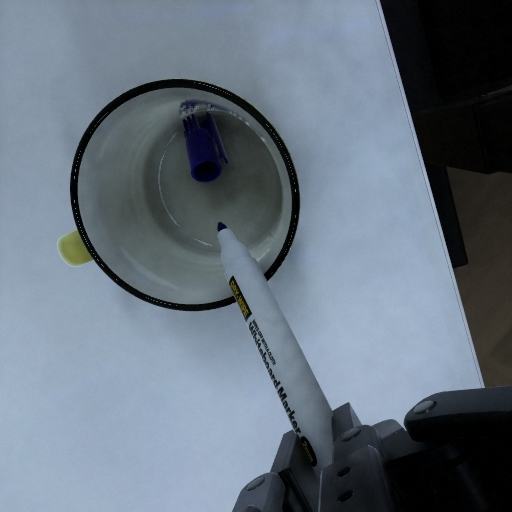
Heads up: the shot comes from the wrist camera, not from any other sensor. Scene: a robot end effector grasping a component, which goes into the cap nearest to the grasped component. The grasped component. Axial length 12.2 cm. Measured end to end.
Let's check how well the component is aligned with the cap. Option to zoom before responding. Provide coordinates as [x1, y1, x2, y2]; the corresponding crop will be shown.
[150, 120, 310, 280]
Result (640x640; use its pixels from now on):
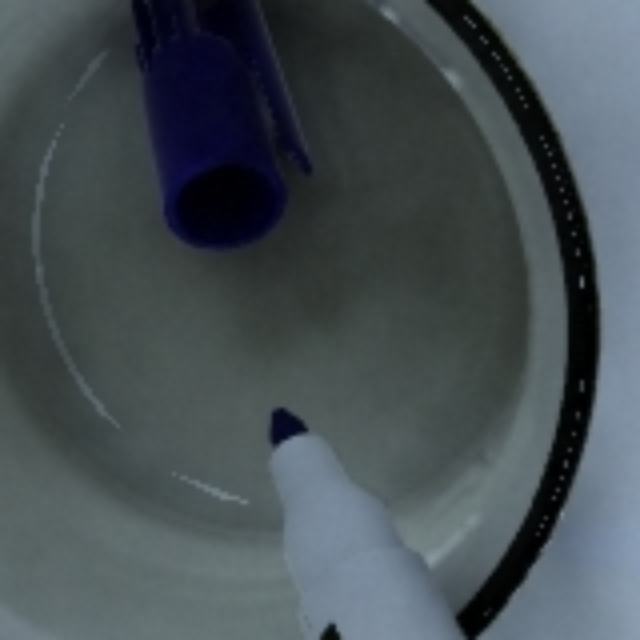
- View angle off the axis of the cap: 43 degrees
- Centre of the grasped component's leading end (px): (277, 411)
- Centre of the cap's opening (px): (226, 205)
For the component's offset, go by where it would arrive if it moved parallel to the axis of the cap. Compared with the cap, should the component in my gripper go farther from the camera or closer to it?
It should go closer to the camera.
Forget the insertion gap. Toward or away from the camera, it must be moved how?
Toward the camera
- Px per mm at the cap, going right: 7.9
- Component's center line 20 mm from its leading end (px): (336, 536)
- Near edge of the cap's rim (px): (216, 166)
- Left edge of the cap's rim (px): (175, 217)
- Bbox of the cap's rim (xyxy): [174, 165, 276, 244]
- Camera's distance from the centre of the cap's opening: 22.3 cm
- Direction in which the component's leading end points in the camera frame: [-0.37, -0.73, 0.57]
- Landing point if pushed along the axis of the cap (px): (229, 216)
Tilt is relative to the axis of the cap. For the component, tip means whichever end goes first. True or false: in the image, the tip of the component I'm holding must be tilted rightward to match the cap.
True
